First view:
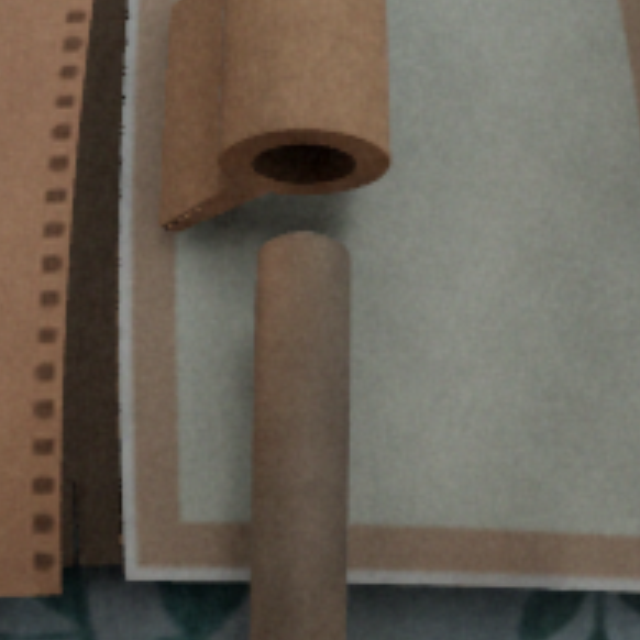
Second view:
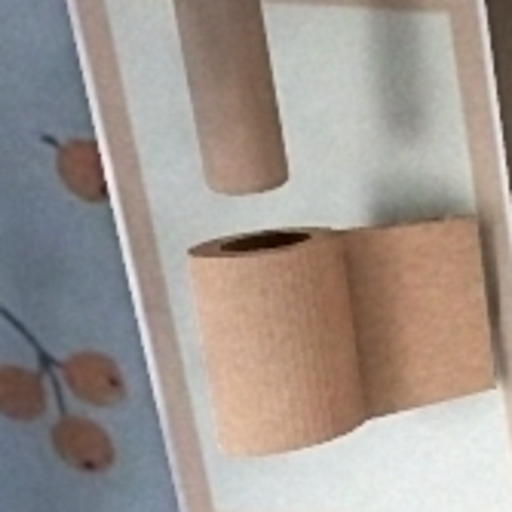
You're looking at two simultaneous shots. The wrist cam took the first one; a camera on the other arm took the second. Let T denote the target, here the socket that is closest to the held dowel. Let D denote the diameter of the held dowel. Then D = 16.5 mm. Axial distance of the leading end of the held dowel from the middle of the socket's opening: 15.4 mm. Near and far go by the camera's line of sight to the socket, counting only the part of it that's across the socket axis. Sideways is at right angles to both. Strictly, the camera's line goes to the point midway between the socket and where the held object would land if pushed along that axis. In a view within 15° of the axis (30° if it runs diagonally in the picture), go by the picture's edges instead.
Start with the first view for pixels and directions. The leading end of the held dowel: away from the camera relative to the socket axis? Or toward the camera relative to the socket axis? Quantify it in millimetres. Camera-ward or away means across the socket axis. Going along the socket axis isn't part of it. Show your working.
The first view: leading end at [304, 237], socket at [304, 164]
The second view: leading end at [250, 193], socket at [266, 241]
Let g be the gap along the axis, d the offset away from the first view's camera, and s the offset to the right in the first view
s ≈ 0.2 mm
In the first view it looks 13.2 mm out along the axis: 0.91 g + 0.4 d = 13.2
In the second view it looks -1.6 mm across the axis (right is positive): 0.75 d - 0.66 s = -1.6
Solving: g = 15.4 mm, d = -2.0 mm
So: toward, 2.0 mm

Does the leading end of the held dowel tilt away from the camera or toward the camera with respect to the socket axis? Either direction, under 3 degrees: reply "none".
none
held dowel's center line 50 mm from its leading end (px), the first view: [299, 516]
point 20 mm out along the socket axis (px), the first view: [303, 265]
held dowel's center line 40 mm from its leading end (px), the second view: [227, 58]
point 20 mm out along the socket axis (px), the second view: [256, 176]
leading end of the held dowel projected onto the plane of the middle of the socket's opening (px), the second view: [258, 243]
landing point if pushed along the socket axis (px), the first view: [304, 160]
